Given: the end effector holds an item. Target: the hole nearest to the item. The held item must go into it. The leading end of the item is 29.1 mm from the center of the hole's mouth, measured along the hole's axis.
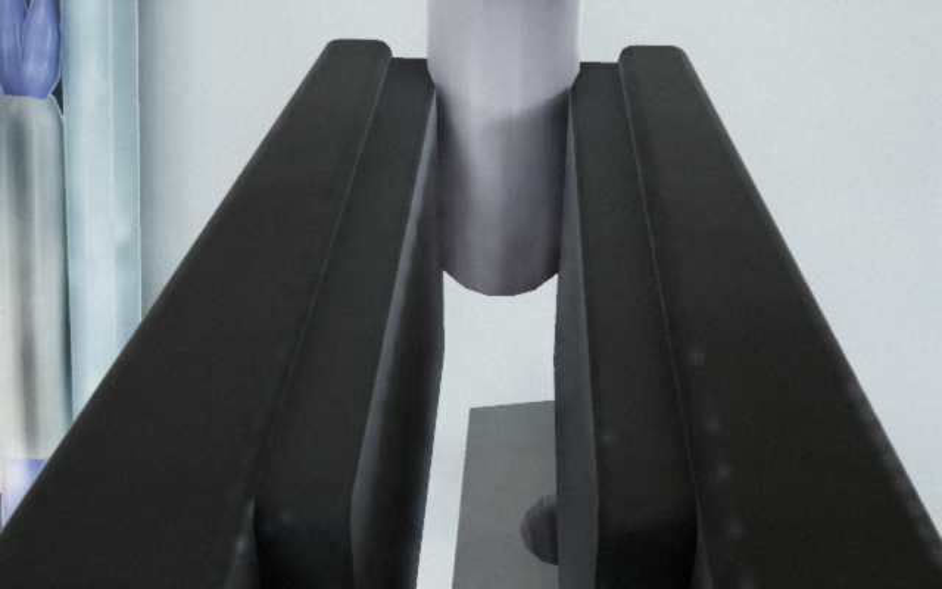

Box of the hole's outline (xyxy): [519, 486, 641, 567]
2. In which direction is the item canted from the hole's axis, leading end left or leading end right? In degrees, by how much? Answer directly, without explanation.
8 degrees left
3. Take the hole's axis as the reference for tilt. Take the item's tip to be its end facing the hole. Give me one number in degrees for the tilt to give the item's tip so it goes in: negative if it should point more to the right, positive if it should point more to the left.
-8°
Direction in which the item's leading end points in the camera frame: [0.01, 0.78, 0.62]
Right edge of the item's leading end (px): (566, 260)
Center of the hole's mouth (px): (580, 525)
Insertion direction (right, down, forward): [0.15, 0.86, 0.48]
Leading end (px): (501, 263)
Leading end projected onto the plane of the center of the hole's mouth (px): (553, 583)
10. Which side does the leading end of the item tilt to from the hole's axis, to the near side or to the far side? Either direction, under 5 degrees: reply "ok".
Far side
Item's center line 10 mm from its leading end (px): (502, 133)
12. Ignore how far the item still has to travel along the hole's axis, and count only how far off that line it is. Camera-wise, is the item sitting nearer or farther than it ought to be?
nearer
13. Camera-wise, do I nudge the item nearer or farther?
farther
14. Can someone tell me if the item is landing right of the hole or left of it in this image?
It's landing left of it.
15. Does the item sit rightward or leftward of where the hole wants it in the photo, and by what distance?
Leftward, 2.9 mm
